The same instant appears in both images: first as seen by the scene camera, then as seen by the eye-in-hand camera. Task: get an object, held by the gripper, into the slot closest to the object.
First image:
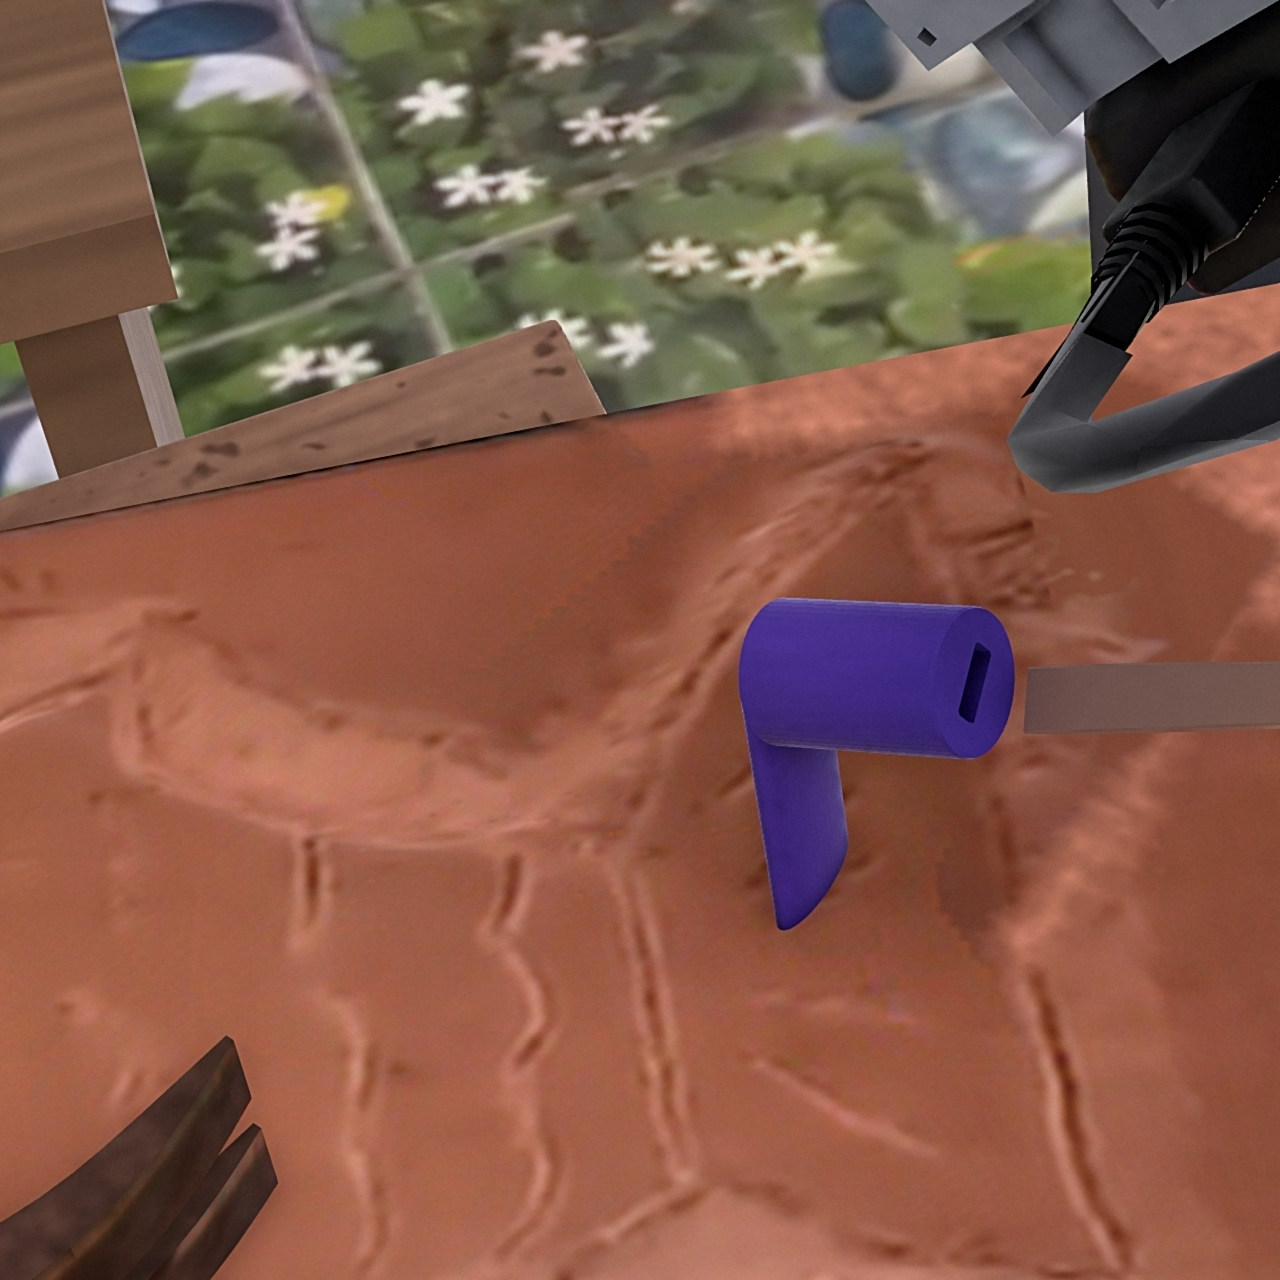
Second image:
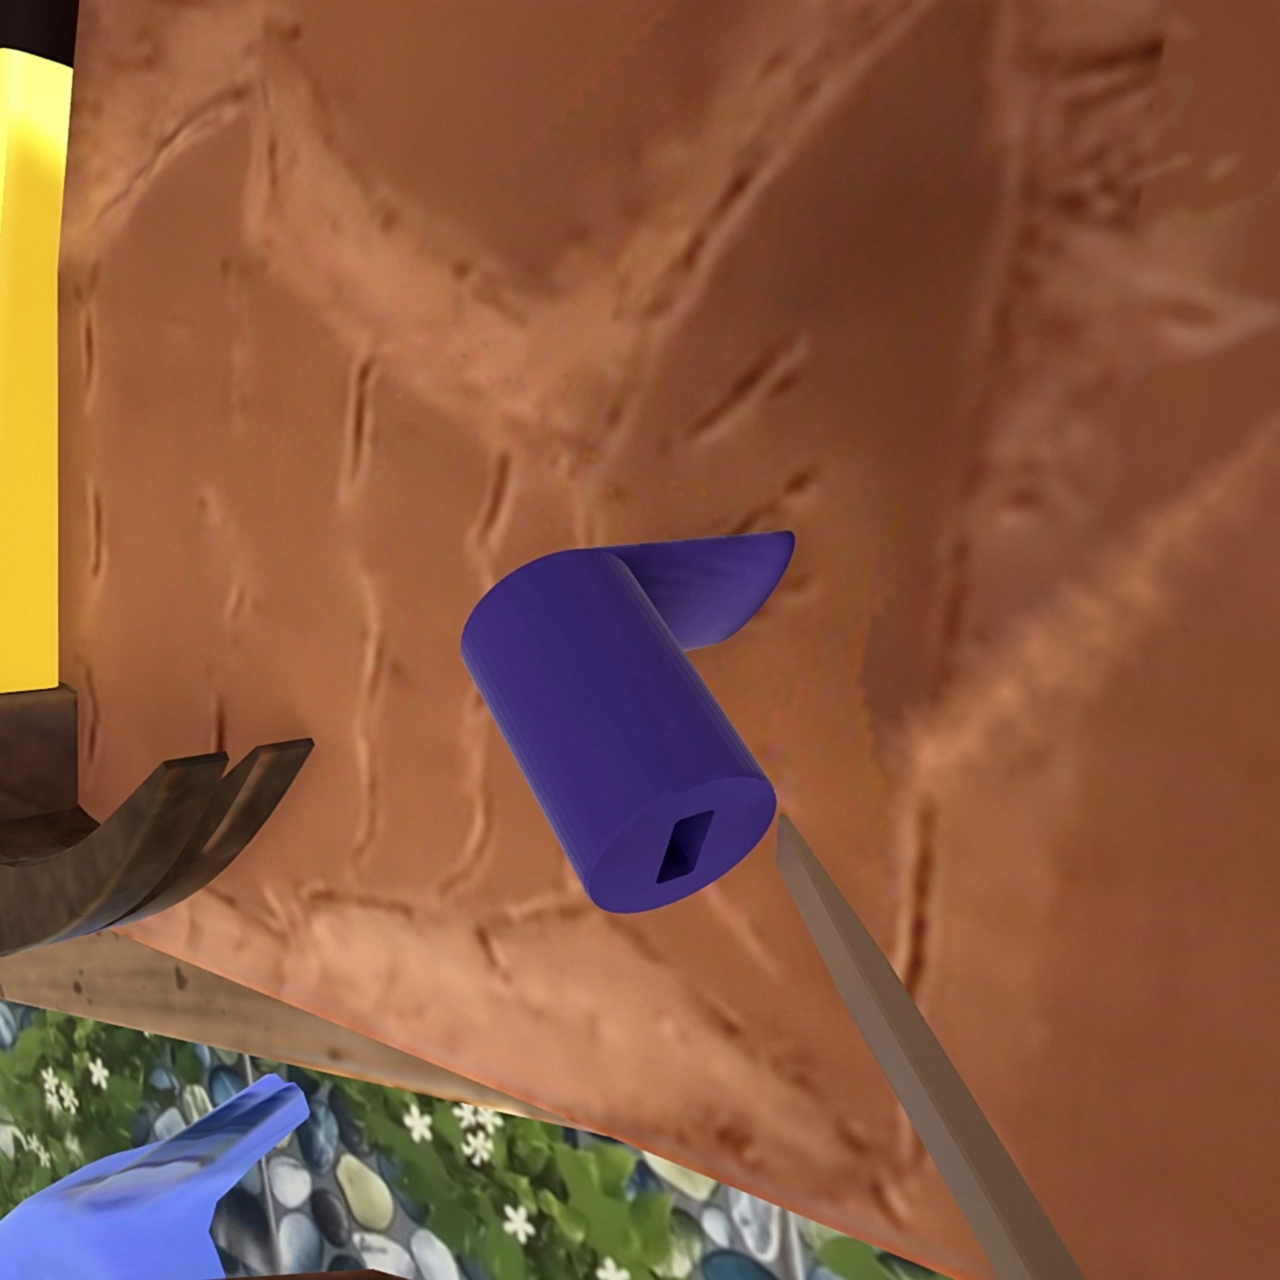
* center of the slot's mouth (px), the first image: (974, 683)
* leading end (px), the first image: (1027, 700)
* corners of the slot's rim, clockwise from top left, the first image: (976, 640), (991, 652), (973, 725), (957, 713)
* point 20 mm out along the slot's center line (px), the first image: (1123, 691)
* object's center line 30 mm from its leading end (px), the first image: (1246, 695)
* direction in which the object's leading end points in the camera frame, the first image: [-0.76, 0.03, 0.65]
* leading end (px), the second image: (780, 839)
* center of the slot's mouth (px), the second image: (684, 847)
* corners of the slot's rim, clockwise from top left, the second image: (675, 820), (715, 808), (693, 872), (654, 885)
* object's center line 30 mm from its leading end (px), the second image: (973, 1165)
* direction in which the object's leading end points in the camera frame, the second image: [-0.39, -0.67, 0.63]
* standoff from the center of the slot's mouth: 2.6 mm
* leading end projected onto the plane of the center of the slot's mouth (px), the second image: (765, 815)
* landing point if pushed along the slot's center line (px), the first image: (1008, 699)

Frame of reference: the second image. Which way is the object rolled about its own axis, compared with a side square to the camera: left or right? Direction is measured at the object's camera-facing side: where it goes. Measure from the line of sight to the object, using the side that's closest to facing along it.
right

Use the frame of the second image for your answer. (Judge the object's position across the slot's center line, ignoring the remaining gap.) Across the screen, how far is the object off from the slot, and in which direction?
7.2 mm to the right

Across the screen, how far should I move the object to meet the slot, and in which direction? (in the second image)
7.2 mm to the left

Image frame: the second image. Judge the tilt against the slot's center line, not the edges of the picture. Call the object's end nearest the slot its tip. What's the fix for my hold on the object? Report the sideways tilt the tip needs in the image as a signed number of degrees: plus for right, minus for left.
-2°

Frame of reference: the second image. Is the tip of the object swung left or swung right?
It's swung right.

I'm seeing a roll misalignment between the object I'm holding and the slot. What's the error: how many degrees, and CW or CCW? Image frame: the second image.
13° CCW

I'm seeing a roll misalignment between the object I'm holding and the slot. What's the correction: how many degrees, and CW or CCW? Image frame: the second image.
13° CW

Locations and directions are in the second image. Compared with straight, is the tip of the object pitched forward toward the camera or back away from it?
The tip is pitched back away from the camera.

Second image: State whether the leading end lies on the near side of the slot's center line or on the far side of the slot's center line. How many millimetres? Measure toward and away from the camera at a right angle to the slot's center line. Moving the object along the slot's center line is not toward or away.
far side, 3.0 mm

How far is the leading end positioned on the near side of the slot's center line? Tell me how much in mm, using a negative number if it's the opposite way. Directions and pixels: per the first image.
-7.6

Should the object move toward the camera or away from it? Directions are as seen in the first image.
toward
